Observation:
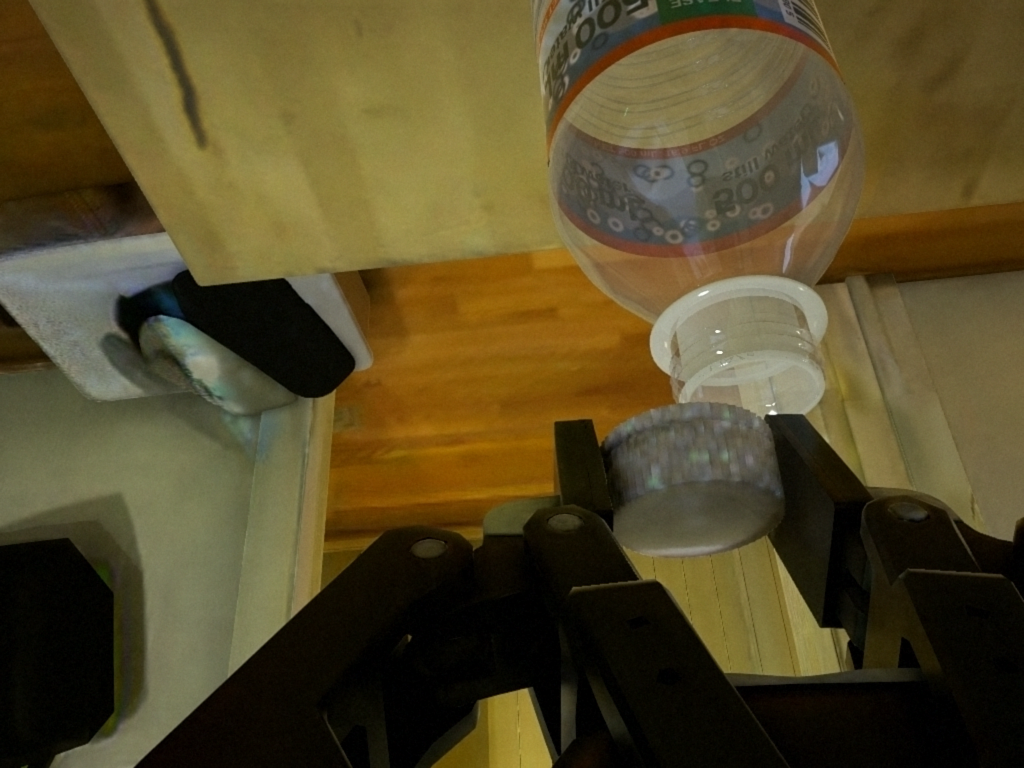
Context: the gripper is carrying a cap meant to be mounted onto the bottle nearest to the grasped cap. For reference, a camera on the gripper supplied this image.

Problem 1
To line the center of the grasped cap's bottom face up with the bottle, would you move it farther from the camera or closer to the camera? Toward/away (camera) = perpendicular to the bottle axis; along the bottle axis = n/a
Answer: Closer
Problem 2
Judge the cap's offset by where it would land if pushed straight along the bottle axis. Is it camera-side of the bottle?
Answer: No.
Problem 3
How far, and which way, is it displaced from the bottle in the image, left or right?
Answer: 13.1 mm left
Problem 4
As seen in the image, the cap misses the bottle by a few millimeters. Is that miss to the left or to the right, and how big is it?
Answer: To the left, 13.1 mm
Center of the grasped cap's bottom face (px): (683,447)
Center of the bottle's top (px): (752,398)
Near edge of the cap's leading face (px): (671,402)
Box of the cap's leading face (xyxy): [597, 399, 771, 489]
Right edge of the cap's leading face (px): (771,432)
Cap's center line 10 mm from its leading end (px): (692,498)
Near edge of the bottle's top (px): (746,358)
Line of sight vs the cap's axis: 59.9°
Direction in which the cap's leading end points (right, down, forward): [-0.04, -0.82, 0.57]
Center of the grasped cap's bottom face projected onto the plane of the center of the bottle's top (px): (678,418)
